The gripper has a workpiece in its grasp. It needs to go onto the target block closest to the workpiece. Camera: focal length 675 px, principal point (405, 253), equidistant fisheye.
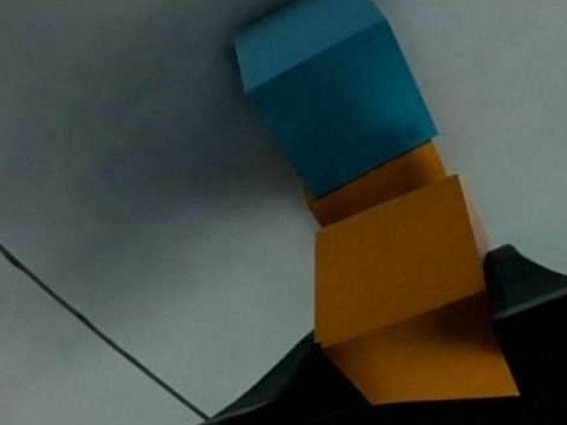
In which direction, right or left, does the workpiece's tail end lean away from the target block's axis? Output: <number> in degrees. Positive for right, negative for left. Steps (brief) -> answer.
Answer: Leading end at (415, 253)
30 mm back along its center line: (428, 338)
If it were straight, that would be at (453, 332)
The difference has a component of 25.0 px left
At about 4.18 px/mm, that's 25.0 / 4.18 = 6.0 mm
Its tail end leans asin(6.0 / 30) = 12° that way, so its leading end points right
Final answer: -12
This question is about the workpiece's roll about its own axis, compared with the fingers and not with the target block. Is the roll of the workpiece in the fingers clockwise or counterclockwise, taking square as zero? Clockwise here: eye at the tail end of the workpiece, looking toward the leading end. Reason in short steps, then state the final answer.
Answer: Across its leading end, its midline runs from (349, 278) to (484, 226)
Square in the fingers, that would run from (348, 277) to (485, 228)
So it's rolled about 2° counterclockwise
Final answer: Counterclockwise
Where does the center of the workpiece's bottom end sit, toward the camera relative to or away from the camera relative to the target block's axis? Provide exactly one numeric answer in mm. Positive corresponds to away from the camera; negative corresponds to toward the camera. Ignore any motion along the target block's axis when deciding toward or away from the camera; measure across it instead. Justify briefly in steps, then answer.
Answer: Leading end at (415, 253), target block at (394, 219)
Gap along the axis ≈ 23.6 mm
Pushed straight on, it lands at (391, 202)
Its miss has a component of 16.6 px toward the camera
Scale that way ≈ 2.54 px/mm
Offset = 16.6 / 2.54 = 6.5 mm
Final answer: -6.5
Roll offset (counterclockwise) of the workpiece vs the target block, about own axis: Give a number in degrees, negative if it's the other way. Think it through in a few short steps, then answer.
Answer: Across its leading end, its midline runs from (349, 278) to (484, 226)
Matched to the target block, that would run from (348, 276) to (485, 228)
So it's rolled about 2° counterclockwise
Final answer: 2
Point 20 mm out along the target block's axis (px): (414, 262)
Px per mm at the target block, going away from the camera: 2.5
